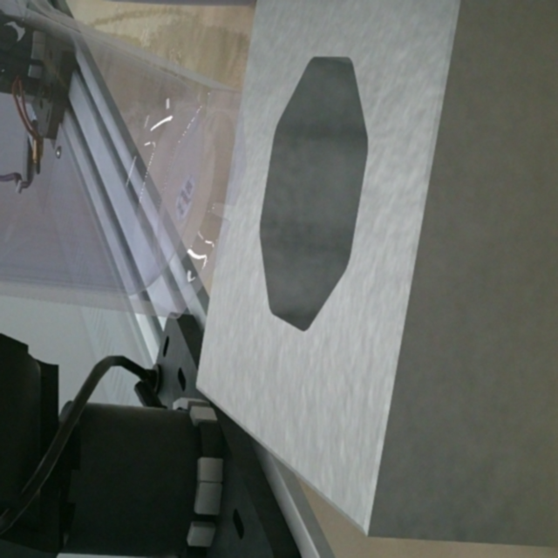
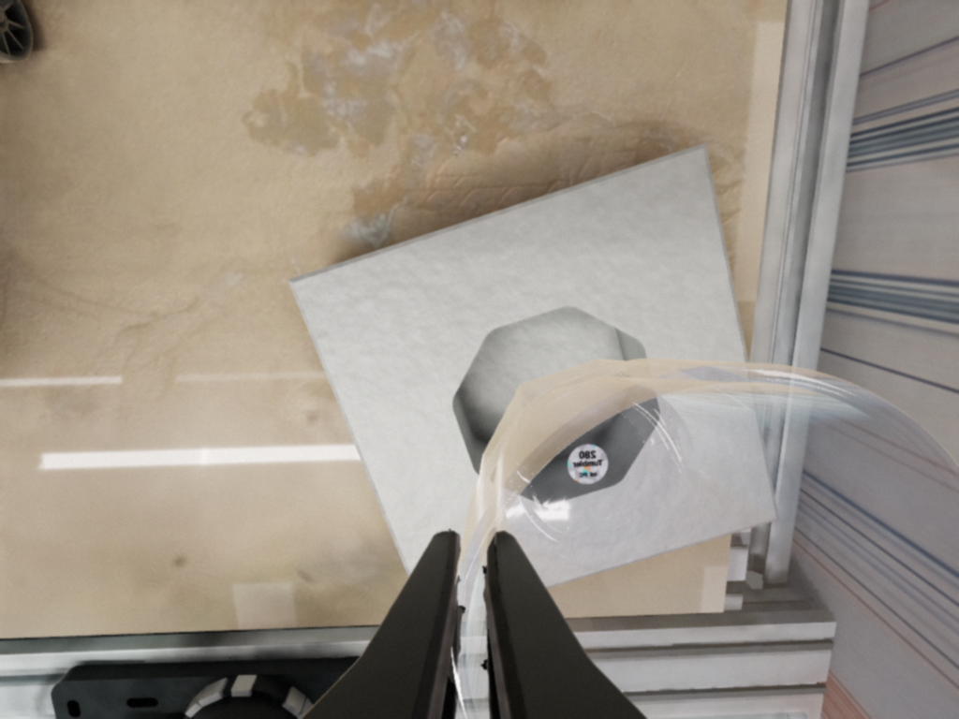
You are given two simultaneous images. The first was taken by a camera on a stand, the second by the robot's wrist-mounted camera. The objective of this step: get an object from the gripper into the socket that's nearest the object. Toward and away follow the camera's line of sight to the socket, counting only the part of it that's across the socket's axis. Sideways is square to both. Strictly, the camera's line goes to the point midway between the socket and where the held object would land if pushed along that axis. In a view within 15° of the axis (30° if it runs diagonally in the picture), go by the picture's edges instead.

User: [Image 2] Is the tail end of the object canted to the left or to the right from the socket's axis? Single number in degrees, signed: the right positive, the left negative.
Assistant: +4
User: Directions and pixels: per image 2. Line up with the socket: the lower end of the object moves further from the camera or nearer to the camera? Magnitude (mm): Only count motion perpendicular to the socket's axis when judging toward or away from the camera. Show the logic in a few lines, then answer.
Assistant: Image 2: leading end at (585, 461), socket at (557, 410)
Image 1: leading end at (196, 200), socket at (308, 191)
Let g be the gap along the axis, d the offset away from image 2's camera, and s the offset to the right in image 2
s ≈ 0.2 mm
In image 2 it looks 18.0 mm out along the axis: 0.37 g + 0.93 d = 18.0
In image 1 it looks 28.7 mm out along the axis: 0.94 g - 0.05 d - 0.35 s = 28.7
Solving: g = 31.0 mm, d = 7.0 mm
Answer: Nearer, 7.0 mm
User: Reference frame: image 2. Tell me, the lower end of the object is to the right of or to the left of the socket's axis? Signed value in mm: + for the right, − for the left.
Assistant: +0.2
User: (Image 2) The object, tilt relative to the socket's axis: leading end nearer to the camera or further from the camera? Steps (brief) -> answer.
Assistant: If it were straight, the object would be seen about 28° from end-on
It's seen about 22° from end-on
Its tail end leans 28 - 22 = 6° nearer to the camera, so its leading end points further from the camera
Answer: Further
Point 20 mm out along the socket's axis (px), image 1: (238, 180)
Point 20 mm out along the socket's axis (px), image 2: (568, 430)
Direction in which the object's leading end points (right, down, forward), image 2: [-0.04, -0.11, 0.99]
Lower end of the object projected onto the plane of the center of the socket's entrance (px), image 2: (565, 425)
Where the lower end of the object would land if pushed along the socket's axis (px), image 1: (306, 216)
